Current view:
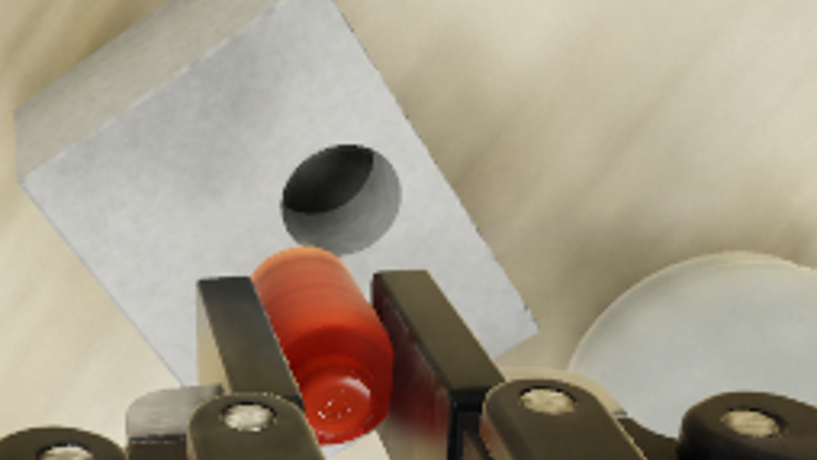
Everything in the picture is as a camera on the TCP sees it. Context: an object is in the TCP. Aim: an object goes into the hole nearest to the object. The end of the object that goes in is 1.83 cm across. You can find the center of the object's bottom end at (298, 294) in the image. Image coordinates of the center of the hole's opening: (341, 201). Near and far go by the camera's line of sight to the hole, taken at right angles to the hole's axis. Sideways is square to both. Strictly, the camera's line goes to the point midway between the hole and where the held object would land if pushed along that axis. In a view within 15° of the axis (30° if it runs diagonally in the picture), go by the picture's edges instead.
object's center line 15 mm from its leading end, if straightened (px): (322, 346)
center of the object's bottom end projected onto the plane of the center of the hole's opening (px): (267, 224)
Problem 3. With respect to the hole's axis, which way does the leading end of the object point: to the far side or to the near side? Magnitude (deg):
0°
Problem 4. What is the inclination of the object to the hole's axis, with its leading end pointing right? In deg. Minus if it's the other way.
+3
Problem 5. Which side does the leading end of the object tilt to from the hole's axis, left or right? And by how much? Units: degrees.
right, 3°
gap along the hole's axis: 24 mm
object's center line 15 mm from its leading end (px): (316, 349)
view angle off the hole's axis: 28°
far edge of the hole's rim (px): (365, 249)
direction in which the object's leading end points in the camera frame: [-0.03, -0.47, 0.88]
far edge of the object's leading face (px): (321, 336)
